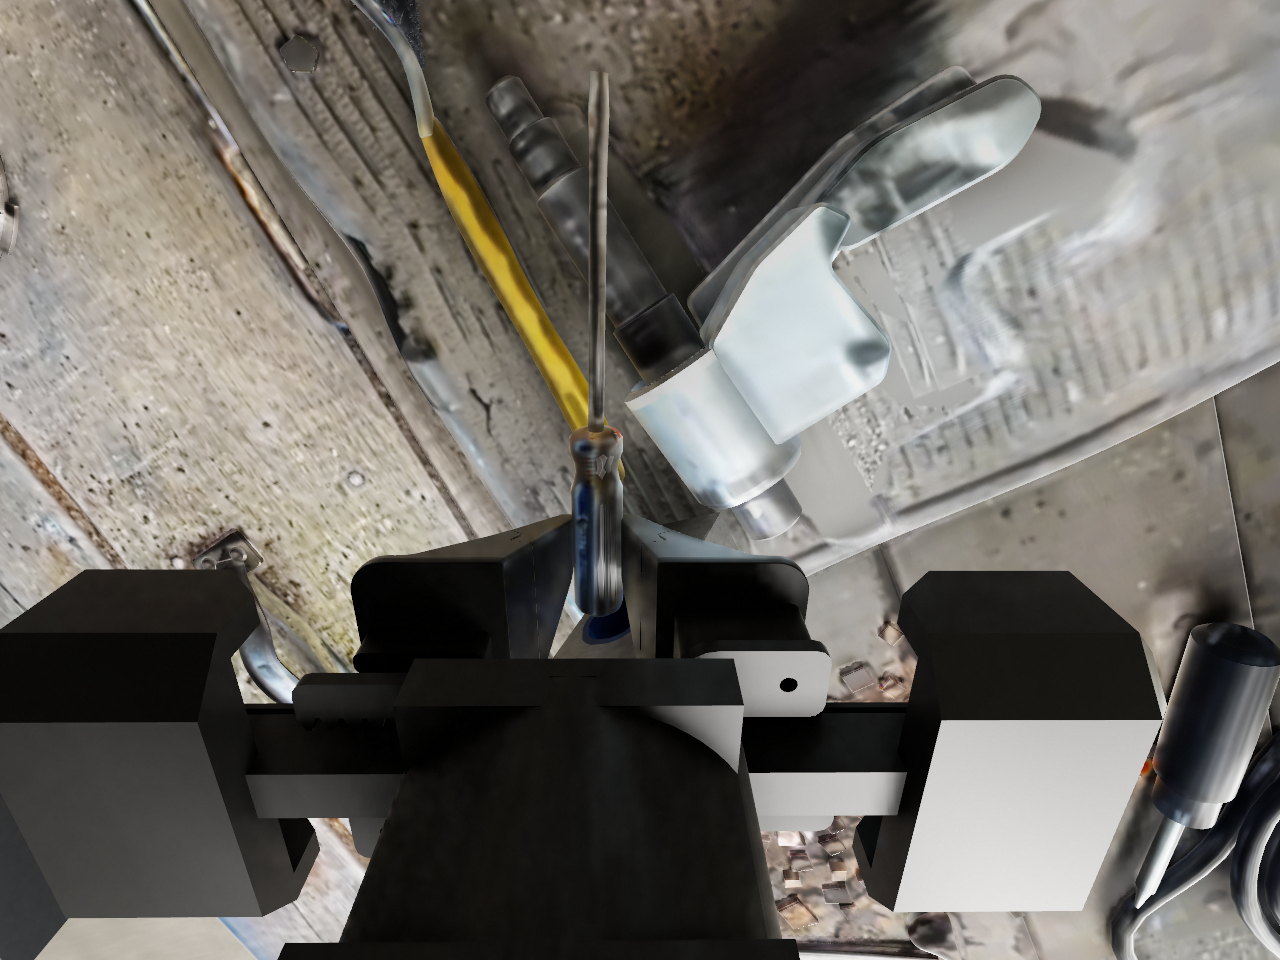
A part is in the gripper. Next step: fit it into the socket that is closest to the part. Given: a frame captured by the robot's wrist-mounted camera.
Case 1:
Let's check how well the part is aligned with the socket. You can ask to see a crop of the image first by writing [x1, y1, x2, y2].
[440, 440, 720, 720]
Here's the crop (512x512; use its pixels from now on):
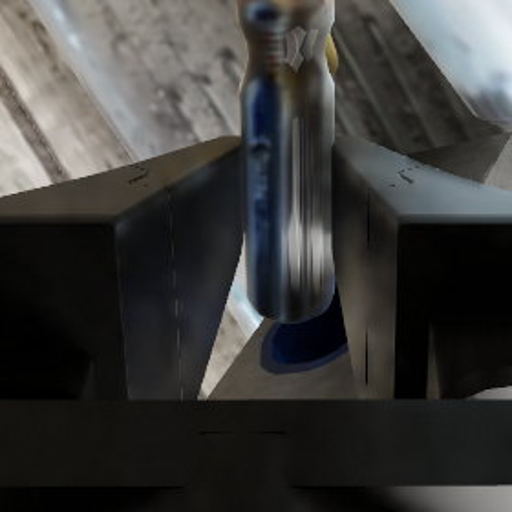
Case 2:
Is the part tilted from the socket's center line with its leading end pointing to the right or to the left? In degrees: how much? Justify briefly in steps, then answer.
Leading end at (290,309)
50 mm back along its center line: (288,25)
If it were straight, that would be at (139,53)
The difference has a component of 140.4 px to the right
At about 6.64 px/mm, that's 140.4 / 6.64 = 21.1 mm
Its back end leans asin(21.1 / 50) = 25° that way, so its leading end points to the left
=> left, 25 degrees
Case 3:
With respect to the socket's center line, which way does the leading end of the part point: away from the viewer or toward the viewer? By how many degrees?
away, 11 degrees
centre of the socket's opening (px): (323,323)
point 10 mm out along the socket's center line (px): (295,276)
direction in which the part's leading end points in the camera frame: [-0.02, 0.93, 0.38]
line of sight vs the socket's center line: 63 degrees
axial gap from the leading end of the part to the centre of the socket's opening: 5.0 mm
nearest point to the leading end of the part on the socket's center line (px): (309,300)
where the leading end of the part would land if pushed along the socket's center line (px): (303,333)
